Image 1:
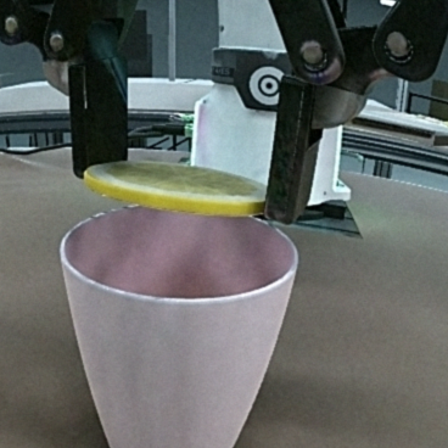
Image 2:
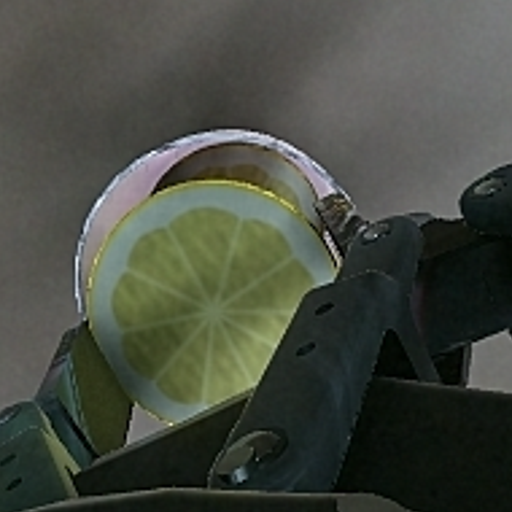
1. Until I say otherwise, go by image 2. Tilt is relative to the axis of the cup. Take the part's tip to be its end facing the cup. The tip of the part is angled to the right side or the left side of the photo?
It is angled to the right side.

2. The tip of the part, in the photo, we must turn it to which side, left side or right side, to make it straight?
left

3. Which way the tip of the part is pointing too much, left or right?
It points too much to the right.

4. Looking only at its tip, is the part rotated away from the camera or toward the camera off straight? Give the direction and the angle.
Away from the camera, 7°
